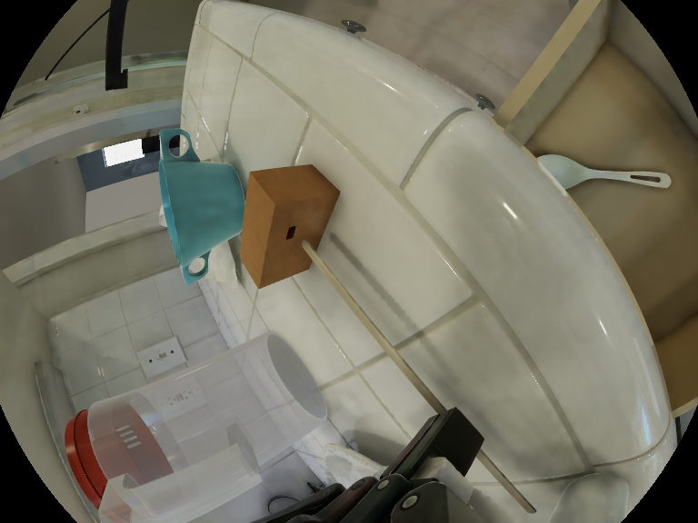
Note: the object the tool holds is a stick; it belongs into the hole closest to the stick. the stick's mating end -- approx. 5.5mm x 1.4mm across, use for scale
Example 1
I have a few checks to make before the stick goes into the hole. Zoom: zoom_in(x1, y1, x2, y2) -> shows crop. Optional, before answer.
zoom_in(270, 200, 370, 300)
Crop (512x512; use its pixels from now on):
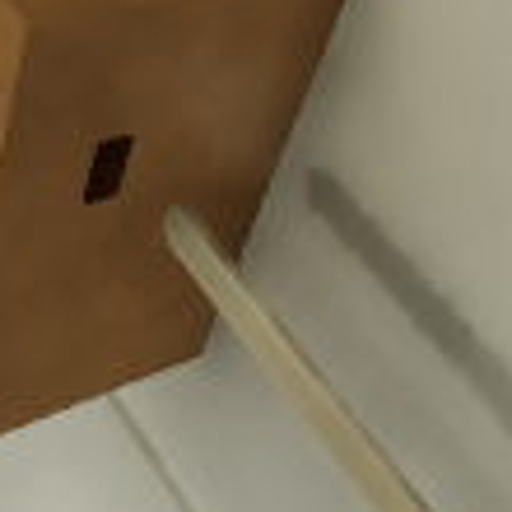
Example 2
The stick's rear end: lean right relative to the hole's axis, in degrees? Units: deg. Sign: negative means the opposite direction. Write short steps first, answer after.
Leading end at (171, 215)
30 mm back along its center line: (360, 456)
If it were straight, that would be at (364, 456)
The difference has a component of 2.6 px left
At about 11.78 px/mm, that's 2.6 / 11.78 = 0.2 mm
Its rear end leans asin(0.2 / 30) = 0° that way
=> 0
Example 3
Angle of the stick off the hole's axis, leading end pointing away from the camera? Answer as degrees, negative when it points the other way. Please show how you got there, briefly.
If it were straight, the stick would be seen about 60° from end-on
It's seen about 59° from end-on
Its rear end leans 60 - 59 = 1° towards the camera, so its leading end points away from the camera
=> 1
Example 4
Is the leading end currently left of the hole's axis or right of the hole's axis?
right
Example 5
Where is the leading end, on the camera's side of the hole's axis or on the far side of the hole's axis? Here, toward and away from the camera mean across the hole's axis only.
far side
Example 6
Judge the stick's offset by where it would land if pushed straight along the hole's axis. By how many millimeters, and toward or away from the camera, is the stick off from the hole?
8.0 mm away from the camera.
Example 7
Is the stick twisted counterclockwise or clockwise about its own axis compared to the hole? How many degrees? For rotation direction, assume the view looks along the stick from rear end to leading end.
Unclear from this view: probably between 19° clockwise and 14° counterclockwise. I'd look again from closer, or from another side.
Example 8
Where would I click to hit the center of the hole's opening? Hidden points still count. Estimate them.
(107, 170)
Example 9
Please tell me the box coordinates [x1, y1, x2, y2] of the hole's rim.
[82, 135, 133, 203]
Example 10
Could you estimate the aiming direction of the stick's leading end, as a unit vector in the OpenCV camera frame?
[-0.60, -0.71, 0.36]
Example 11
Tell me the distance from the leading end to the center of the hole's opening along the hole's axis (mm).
3.2 mm
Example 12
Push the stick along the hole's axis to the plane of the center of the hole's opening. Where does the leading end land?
(153, 192)
